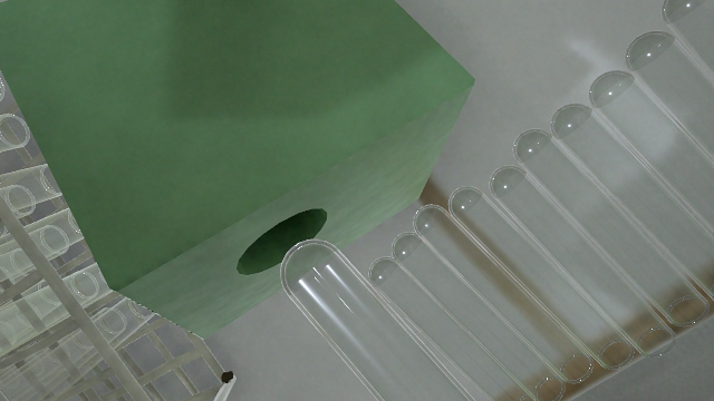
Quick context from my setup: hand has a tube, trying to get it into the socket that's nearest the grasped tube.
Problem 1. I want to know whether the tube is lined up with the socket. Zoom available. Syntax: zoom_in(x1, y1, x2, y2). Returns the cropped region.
zoom_in(150, 101, 450, 401)
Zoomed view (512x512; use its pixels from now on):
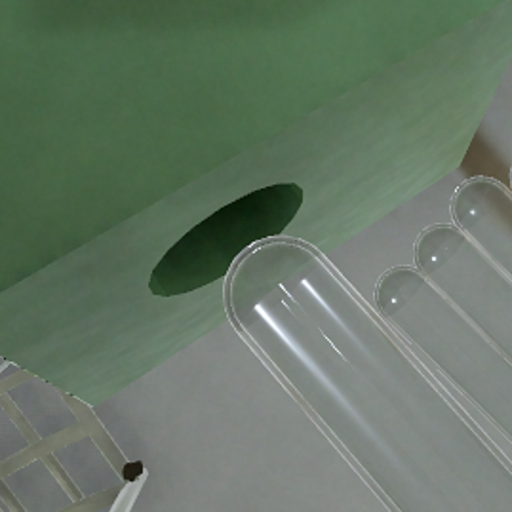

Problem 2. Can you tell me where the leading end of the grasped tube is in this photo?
(243, 250)

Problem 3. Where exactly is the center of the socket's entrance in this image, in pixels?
(229, 241)

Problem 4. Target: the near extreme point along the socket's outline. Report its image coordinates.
(210, 214)

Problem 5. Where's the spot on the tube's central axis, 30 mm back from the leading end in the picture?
(452, 487)

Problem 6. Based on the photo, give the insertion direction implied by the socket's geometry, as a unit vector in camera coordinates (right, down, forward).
[-0.59, -0.75, 0.31]

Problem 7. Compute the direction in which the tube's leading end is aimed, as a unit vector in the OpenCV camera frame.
[-0.68, -0.72, 0.18]

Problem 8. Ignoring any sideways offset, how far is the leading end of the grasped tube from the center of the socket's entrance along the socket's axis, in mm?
0.8 mm

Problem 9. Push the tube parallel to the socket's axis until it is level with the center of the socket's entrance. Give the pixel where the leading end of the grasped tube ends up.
(239, 244)

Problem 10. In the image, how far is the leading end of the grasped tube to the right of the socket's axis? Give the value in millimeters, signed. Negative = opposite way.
0.6

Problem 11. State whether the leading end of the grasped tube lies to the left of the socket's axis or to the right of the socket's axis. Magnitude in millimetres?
right, 0.6 mm

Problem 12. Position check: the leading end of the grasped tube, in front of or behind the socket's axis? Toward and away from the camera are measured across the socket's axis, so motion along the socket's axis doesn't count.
behind

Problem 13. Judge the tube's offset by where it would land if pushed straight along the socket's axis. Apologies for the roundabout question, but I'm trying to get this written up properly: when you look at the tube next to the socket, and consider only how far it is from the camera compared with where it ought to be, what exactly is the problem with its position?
It's too far from the camera

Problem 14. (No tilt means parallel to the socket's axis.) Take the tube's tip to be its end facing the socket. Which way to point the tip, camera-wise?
Away from the camera.

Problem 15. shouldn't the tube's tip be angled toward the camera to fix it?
no

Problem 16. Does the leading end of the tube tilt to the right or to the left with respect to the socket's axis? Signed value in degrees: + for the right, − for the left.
-7

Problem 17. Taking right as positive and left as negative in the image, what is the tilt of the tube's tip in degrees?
-7°

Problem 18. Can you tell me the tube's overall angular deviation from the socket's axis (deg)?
9 deg
